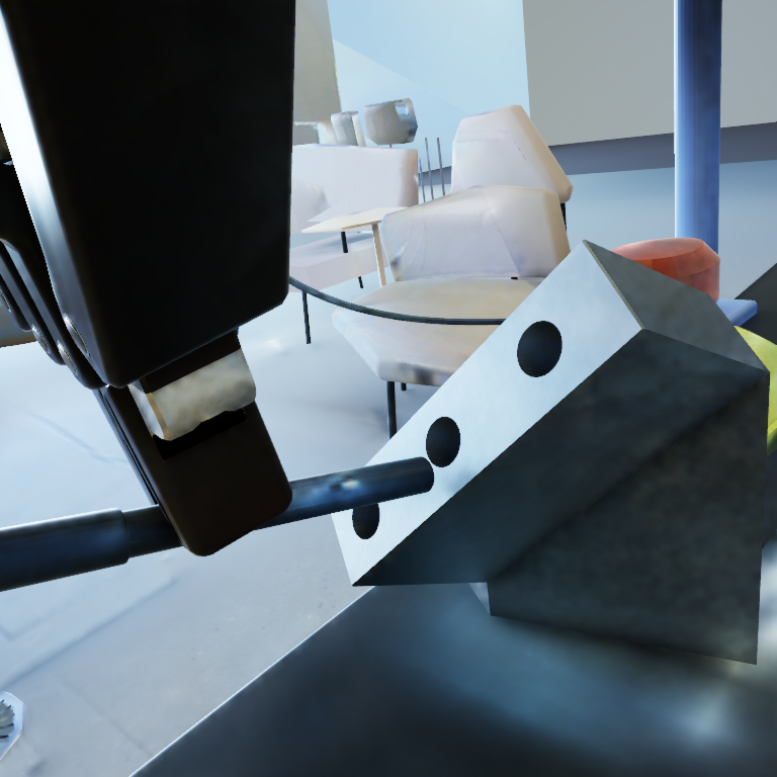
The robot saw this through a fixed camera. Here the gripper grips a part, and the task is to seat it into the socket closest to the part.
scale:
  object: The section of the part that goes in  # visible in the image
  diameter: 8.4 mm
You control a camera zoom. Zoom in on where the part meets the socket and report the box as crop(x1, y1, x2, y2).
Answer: crop(300, 370, 500, 570)
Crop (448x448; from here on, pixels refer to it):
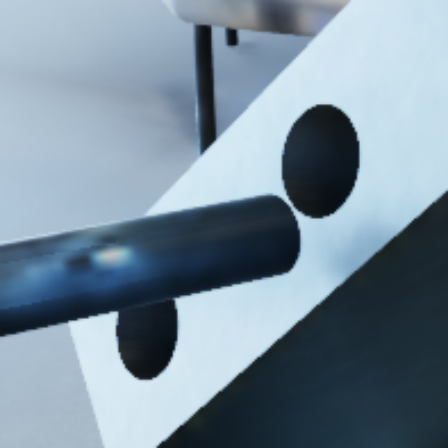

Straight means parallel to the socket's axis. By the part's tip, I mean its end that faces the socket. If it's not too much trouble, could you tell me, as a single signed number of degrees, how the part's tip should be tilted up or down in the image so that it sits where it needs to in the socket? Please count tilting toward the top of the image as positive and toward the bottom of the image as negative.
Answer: -13°

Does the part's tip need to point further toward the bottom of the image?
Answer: Yes

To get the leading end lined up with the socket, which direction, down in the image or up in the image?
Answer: up

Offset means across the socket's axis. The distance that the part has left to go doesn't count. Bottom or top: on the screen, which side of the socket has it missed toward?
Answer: bottom

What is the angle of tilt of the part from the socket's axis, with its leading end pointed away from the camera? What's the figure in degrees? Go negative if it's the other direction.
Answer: -3
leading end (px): (277, 233)
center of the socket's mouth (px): (319, 160)
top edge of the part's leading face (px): (274, 193)
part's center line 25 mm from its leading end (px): (68, 275)
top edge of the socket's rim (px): (325, 103)
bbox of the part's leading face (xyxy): [252, 193, 303, 274]
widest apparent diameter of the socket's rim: 115 px
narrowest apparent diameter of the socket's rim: 78 px
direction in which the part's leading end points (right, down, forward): [0.81, -0.09, 0.58]
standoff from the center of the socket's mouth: 4 mm
